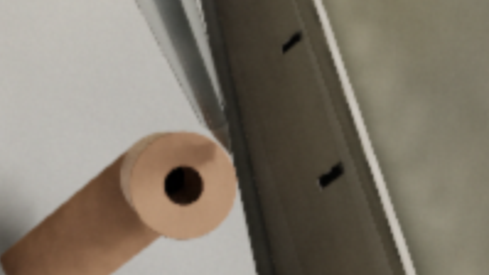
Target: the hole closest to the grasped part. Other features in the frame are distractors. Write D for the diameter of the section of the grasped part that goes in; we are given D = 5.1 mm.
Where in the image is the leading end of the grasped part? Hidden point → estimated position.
(226, 147)
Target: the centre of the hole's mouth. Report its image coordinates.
(183, 185)
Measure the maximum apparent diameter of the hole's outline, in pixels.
40 px
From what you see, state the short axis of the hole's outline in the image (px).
39 px
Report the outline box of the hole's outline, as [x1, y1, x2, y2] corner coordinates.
[164, 165, 203, 205]
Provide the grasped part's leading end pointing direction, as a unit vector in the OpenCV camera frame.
[0.18, 0.37, 0.91]
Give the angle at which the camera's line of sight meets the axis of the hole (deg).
6 degrees
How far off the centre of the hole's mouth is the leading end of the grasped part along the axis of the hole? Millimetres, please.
Can't tell exactly when looking along the axis: roughly 0 to 8 mm. A side view would settle it.
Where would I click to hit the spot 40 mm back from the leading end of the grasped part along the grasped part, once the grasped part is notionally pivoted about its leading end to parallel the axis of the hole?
(275, 152)
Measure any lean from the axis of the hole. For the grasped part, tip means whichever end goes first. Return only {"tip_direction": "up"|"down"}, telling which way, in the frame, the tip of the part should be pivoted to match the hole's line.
{"tip_direction": "up"}
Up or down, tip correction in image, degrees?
Up 19°
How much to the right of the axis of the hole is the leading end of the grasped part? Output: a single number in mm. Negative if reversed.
+6
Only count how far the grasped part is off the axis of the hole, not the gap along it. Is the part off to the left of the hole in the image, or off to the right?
It's off to the right.
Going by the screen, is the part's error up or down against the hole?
The error is up on the screen.
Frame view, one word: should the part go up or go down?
down
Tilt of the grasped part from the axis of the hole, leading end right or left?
Right
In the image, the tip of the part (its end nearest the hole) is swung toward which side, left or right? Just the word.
right
